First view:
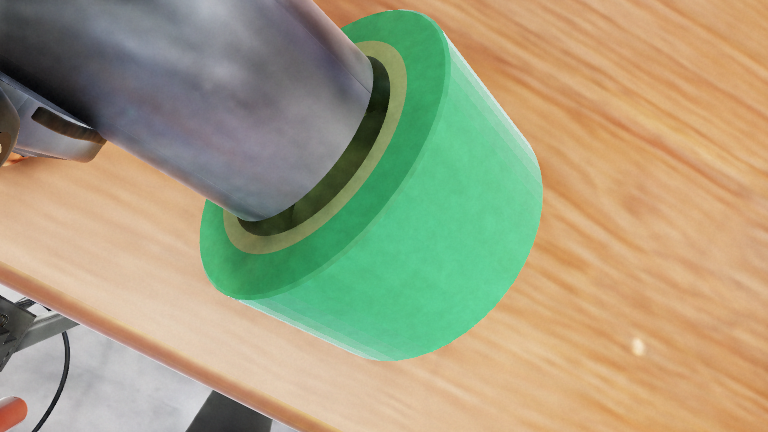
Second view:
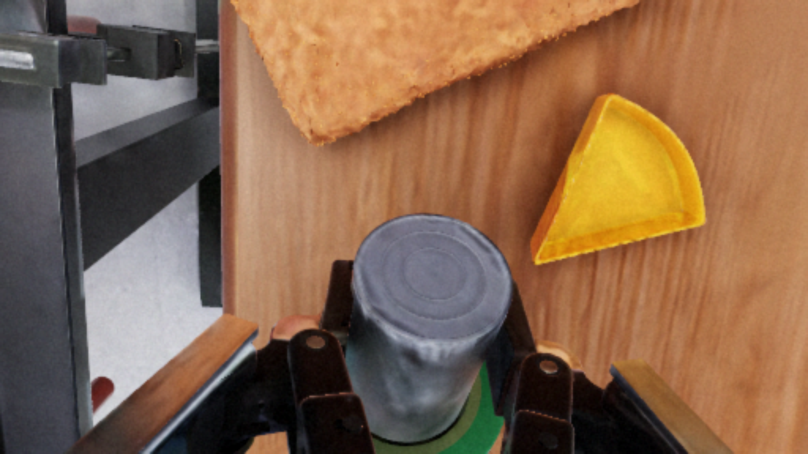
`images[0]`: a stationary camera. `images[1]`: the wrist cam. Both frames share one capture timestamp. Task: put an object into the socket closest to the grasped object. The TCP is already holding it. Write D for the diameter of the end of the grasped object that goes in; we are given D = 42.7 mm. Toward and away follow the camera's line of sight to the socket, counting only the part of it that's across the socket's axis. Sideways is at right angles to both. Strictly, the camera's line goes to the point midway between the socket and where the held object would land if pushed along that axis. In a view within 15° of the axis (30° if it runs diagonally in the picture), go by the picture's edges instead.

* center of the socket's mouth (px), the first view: (305, 140)
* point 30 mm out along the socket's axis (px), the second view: (415, 336)
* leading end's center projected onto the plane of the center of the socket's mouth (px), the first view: (310, 143)
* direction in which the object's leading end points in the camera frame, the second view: [-0.13, 0.64, 0.75]
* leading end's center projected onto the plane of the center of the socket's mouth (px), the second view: (401, 386)
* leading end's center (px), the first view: (295, 132)
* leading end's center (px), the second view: (403, 380)
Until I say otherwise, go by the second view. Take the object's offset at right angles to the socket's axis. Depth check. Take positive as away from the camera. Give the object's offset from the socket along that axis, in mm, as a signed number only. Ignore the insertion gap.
-3
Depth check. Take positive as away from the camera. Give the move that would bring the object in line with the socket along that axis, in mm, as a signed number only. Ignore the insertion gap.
+3
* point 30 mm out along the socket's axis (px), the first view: (188, 47)
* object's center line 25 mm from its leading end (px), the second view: (414, 342)
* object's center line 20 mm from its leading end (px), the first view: (216, 69)
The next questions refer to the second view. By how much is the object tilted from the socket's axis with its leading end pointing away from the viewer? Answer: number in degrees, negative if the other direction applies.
-2
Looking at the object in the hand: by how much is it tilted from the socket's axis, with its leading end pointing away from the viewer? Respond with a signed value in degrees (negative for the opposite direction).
-2
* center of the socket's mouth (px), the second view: (403, 378)
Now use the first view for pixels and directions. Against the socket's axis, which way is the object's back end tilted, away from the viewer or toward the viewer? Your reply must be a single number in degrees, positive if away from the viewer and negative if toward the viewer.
2
